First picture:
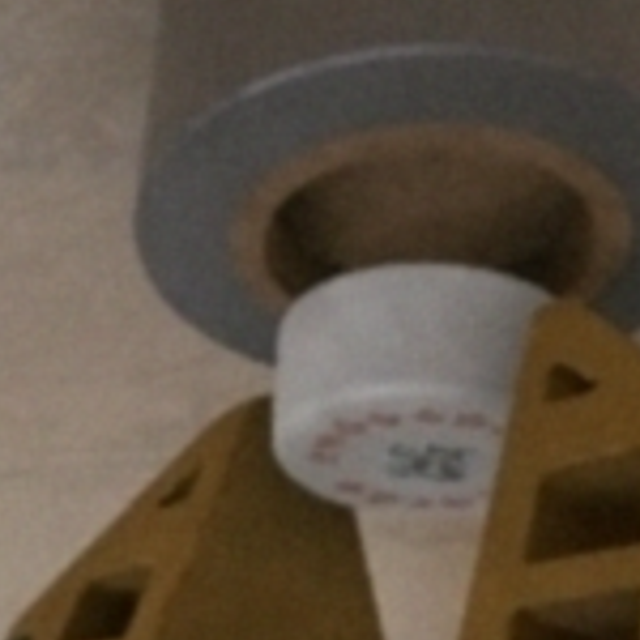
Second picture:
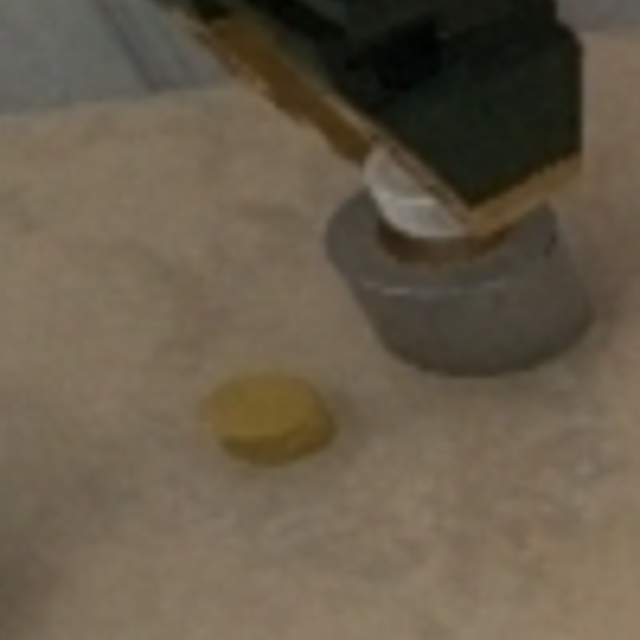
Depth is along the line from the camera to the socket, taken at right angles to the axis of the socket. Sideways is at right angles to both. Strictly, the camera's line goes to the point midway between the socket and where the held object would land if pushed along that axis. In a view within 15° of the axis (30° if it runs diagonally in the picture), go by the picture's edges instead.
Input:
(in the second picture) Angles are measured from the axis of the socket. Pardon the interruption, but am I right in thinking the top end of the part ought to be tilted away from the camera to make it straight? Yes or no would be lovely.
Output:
Yes
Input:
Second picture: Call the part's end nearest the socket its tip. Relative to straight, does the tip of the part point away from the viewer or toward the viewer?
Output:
away
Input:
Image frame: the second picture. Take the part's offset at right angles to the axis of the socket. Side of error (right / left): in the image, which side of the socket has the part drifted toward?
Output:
Right
